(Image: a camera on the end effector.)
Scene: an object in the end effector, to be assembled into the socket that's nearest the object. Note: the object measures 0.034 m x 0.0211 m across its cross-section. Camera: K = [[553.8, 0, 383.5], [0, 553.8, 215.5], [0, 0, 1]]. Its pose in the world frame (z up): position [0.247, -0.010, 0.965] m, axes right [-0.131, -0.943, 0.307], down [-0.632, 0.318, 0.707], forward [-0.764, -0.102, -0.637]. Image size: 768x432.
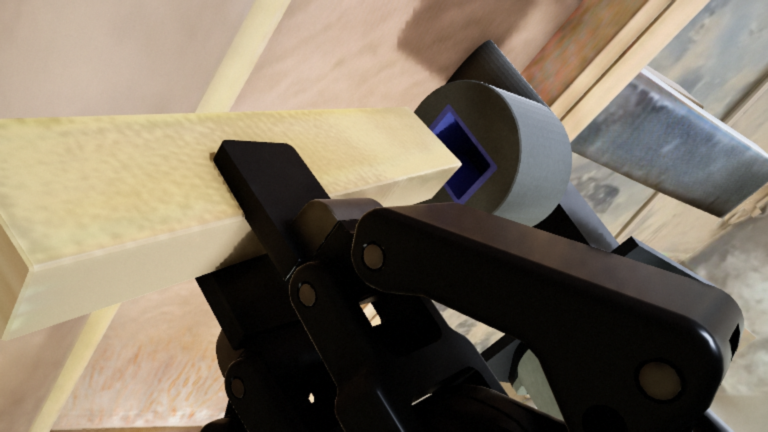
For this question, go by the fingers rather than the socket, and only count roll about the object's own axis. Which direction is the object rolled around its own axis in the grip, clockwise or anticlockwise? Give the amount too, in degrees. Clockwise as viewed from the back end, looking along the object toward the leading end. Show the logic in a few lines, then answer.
Across its leading end, its midline runs from (393,124) to (446,181)
Square in the fingers, that would run from (392,125) to (447,181)
So it's rolled about 2° clockwise
=> clockwise, 2°
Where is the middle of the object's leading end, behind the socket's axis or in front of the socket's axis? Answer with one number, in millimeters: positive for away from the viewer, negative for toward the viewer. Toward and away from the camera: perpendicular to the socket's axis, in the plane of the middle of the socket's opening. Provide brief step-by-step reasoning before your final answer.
Leading end at (419,152), socket at (453,155)
Gap along the axis ≈ 29.2 mm
Pushed straight in, it lands at (461,160)
Its miss has a component of 8.0 px toward the viewer
Scale that way ≈ 1.75 px/mm
Offset = 8.0 / 1.75 = 4.6 mm
=> -4.6
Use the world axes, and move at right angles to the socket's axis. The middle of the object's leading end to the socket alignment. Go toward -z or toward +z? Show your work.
Move toward the bottom of the picture ≈ -1.5 mm, along [-0.69, 0.46, 0.55]
Move away from the viewer ≈ 4.6 mm, along [-0.29, 0.52, -0.80]
z: -1.5 × 0.55 + 4.6 × -0.8 = -4.5 mm
=> -z
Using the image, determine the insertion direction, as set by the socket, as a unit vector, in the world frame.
[-0.66, -0.72, -0.22]
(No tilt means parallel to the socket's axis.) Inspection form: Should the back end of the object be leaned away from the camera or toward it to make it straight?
The back end should be leaned 14° away from the camera.
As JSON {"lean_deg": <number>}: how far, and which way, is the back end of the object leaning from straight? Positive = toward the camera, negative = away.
{"lean_deg": 14}
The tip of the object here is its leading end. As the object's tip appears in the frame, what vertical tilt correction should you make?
Tip tilted down
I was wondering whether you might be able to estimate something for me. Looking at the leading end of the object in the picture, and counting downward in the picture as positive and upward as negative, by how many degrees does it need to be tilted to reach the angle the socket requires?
+9°
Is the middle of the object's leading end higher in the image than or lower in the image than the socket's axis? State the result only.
lower
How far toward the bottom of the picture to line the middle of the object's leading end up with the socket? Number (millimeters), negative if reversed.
-1.5
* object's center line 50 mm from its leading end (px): (350,164)
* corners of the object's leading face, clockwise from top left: (407,105), (463,163), (431,199), (379,142)
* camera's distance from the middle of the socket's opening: 25.8 cm
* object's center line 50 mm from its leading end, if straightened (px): (327,136)
